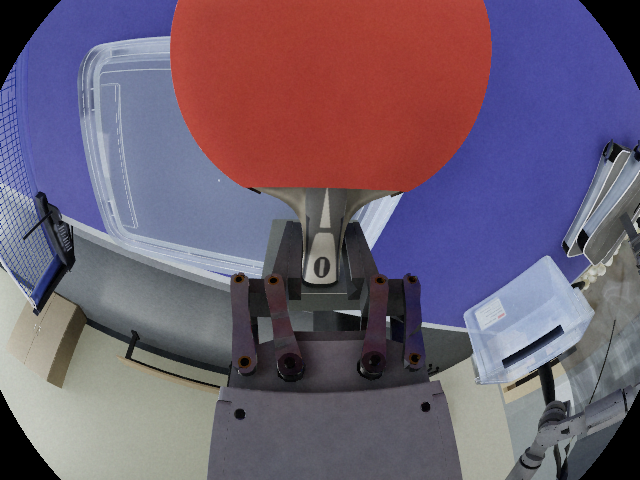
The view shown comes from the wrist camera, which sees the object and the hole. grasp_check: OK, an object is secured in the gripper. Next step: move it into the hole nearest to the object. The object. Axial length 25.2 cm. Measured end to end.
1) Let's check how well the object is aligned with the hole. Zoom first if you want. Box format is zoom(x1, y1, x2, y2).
zoom(230, 160, 420, 350)
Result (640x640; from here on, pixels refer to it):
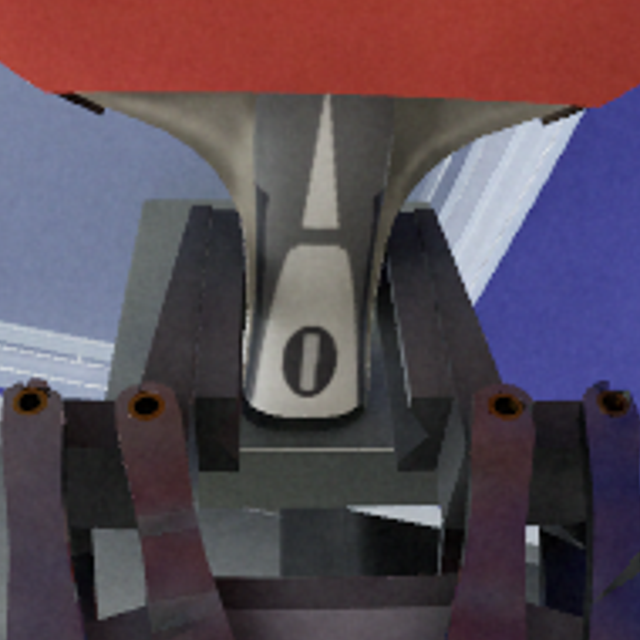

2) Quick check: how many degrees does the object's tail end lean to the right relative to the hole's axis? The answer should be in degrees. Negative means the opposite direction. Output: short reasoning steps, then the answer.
Leading end at (304, 380)
50 mm back along its center line: (313, 258)
If it were straight, that would be at (308, 237)
The difference has a component of 5.1 px to the right
At about 4.5 px/mm, that's 5.1 / 4.5 = 1.1 mm
Its tail end leans asin(1.1 / 50) = 1° that way, so its leading end points to the left
Final answer: 1

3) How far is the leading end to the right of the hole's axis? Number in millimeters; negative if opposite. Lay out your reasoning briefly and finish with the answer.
Leading end at (304, 380), hole at (302, 394)
Gap along the axis ≈ 2.2 mm
Pushed straight in, it lands at (304, 385)
Its miss has a component of 2.1 px to the right
Scale that way ≈ 3.73 px/mm
Offset = 2.1 / 3.73 = 0.6 mm
Final answer: 0.6

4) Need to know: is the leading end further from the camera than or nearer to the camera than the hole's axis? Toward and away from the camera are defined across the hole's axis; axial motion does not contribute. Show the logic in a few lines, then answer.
Leading end at (304, 380), hole at (302, 394)
Gap along the axis ≈ 2.2 mm
Pushed straight in, it lands at (304, 385)
Its miss has a component of 9.0 px further from the camera
Scale that way ≈ 2.88 px/mm
Offset = 9.0 / 2.88 = 3.1 mm
Final answer: further

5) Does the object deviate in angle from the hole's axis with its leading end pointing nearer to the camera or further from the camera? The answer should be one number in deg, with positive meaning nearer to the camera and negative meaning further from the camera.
-7
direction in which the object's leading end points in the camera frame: [-0.04, 0.64, 0.77]
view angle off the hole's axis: 39°
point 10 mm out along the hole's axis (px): (302, 370)
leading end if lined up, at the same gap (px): (302, 389)
